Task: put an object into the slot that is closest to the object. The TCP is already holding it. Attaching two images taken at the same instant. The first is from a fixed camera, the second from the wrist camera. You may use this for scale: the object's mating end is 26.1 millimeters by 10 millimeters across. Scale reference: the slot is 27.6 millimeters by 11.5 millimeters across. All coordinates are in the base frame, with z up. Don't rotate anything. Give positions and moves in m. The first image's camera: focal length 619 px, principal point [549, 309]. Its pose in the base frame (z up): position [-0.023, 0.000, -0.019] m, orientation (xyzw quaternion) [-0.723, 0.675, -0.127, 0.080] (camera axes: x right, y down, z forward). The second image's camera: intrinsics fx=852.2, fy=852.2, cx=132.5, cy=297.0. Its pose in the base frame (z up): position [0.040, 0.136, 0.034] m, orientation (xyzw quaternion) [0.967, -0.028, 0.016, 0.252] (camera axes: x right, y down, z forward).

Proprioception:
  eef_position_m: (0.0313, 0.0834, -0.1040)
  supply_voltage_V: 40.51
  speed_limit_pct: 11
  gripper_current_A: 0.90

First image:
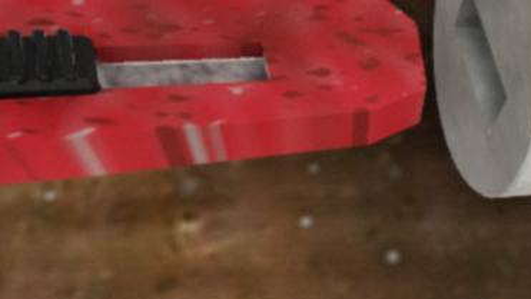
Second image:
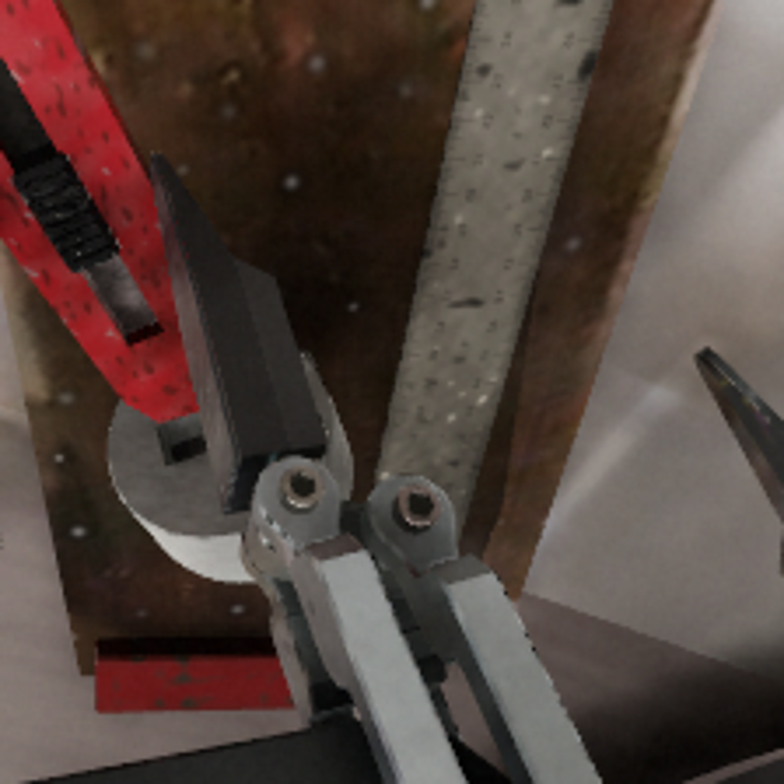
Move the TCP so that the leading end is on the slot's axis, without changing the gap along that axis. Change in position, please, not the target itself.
(-0.0002, -0.0008, 0.0017)
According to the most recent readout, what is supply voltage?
40.51 V
